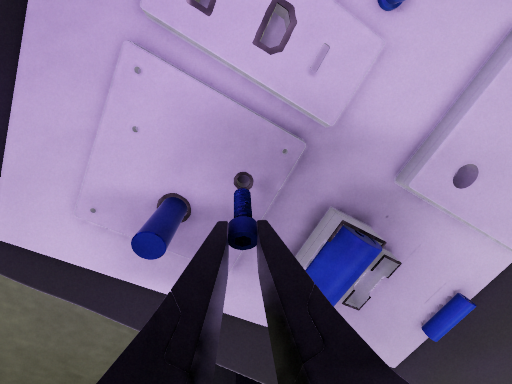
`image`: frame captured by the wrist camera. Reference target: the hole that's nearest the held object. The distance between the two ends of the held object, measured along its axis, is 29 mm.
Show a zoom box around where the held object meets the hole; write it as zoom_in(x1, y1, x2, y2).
zoom_in(180, 130, 310, 260)
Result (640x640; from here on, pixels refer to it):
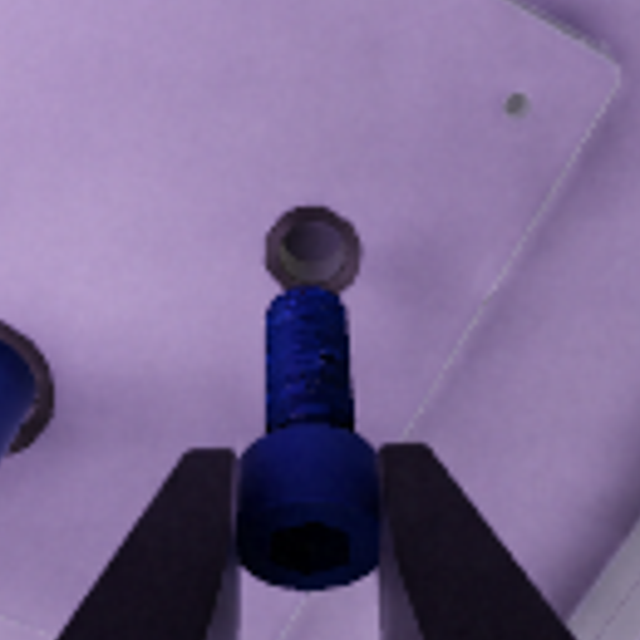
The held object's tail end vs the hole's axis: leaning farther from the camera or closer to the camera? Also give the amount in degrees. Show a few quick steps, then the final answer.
Leading end at (306, 312)
20 mm back along its center line: (307, 468)
If it were straight, that would be at (308, 399)
The difference has a component of 75.7 px farther from the camera
At about 10.45 px/mm, that's 75.7 / 10.45 = 7.2 mm
Its tail end leans asin(7.2 / 20) = 21° that way, so its leading end points closer to the camera
Answer: 21° farther
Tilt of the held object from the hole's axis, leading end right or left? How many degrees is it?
1° right
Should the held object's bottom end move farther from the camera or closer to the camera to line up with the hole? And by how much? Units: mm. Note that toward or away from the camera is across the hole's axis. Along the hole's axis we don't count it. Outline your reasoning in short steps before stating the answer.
Leading end at (306, 312), hole at (313, 253)
Gap along the axis ≈ 30.4 mm
Pushed straight in, it lands at (304, 226)
Its miss has a component of 27.2 px closer to the camera
Scale that way ≈ 7.41 px/mm
Offset = 27.2 / 7.41 = 3.7 mm
Answer: 3.7 mm farther
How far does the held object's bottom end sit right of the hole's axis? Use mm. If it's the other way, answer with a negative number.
-1.0
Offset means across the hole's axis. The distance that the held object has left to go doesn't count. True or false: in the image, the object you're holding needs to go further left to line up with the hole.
False
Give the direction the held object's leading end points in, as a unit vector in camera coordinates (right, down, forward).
[-0.05, -0.67, 0.74]
